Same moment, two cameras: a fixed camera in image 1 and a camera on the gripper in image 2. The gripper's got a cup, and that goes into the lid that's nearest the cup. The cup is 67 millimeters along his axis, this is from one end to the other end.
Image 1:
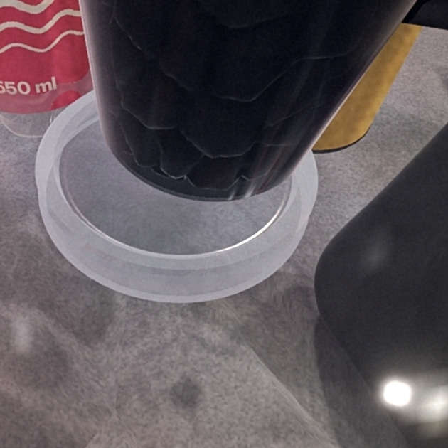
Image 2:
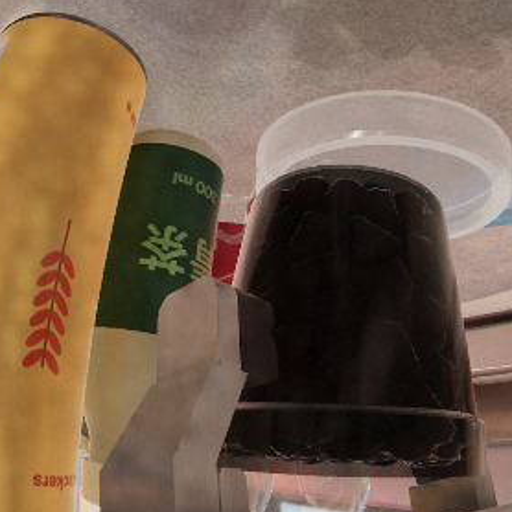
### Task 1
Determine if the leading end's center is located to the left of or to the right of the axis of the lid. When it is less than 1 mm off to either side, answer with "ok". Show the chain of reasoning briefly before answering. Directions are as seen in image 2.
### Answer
Leading end at (348, 215), lid at (384, 203)
Gap along the axis ≈ 3.7 mm
Pushed straight in, it lands at (348, 202)
Its miss has a component of 36.1 px to the left
Scale that way ≈ 3.75 px/mm
Offset = 36.1 / 3.75 = 9.6 mm
=> left
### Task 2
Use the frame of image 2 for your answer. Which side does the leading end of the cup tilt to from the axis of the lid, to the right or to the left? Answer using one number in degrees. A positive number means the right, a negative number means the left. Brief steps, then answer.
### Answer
Leading end at (348, 215)
50 mm back along its center line: (341, 405)
If it were straight, that would be at (341, 407)
The difference has a component of 0.7 px to the right
At about 4.29 px/mm, that's 0.7 / 4.29 = 0.2 mm
Its back end leans asin(0.2 / 50) = 0° that way
=> 0
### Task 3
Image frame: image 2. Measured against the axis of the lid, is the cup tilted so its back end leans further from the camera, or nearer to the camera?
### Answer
nearer
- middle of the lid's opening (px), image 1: (175, 153)
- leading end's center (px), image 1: (202, 123)
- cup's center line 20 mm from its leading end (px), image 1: (218, 52)
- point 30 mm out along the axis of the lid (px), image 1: (186, 39)
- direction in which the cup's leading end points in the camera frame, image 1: [-0.04, 0.56, 0.83]
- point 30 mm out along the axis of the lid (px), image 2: (383, 312)
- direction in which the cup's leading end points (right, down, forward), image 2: [0.02, -0.87, 0.50]
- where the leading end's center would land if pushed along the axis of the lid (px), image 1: (200, 135)
